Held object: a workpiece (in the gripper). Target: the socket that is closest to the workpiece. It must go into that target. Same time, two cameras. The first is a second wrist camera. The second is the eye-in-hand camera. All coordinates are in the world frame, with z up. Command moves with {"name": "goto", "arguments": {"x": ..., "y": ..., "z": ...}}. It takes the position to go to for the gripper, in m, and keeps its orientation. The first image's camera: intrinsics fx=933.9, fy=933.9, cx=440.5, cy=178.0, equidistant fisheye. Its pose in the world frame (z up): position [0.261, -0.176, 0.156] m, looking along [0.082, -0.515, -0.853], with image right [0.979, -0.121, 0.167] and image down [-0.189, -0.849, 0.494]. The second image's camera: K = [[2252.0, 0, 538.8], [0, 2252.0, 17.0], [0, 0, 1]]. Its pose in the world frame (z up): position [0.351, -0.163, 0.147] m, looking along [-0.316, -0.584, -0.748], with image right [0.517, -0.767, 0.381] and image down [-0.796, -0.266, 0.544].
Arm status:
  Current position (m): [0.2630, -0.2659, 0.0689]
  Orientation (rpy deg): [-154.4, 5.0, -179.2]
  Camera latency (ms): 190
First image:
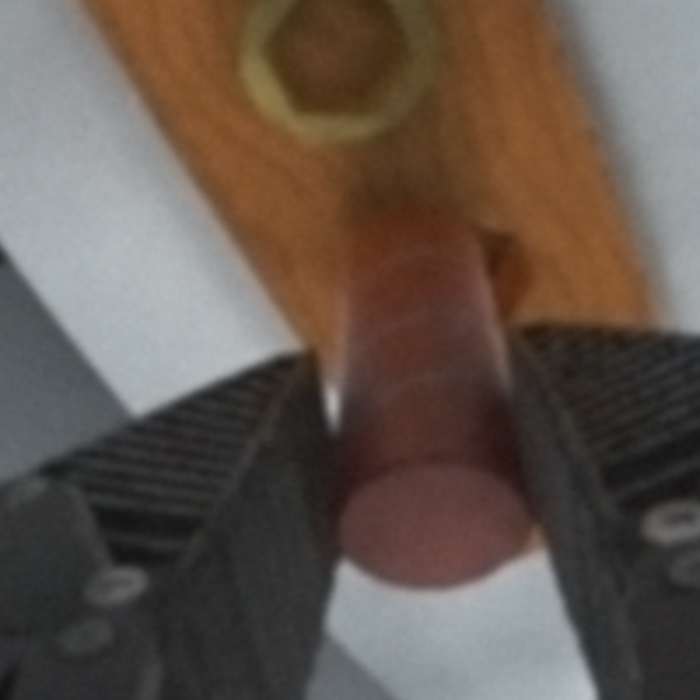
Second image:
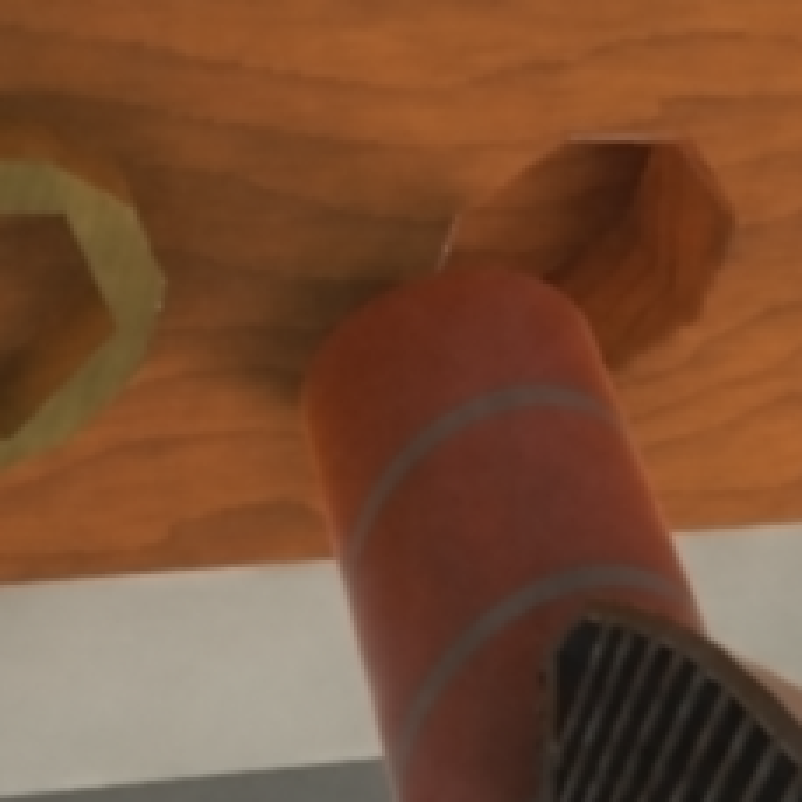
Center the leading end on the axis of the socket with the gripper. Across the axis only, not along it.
{"name": "goto", "arguments": {"x": 0.2717, "y": -0.2775, "z": 0.0689}}
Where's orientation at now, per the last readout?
[-154.4, 5.0, -179.2]
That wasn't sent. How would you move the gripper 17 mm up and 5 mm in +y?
{"name": "goto", "arguments": {"x": 0.2630, "y": -0.2609, "z": 0.0859}}
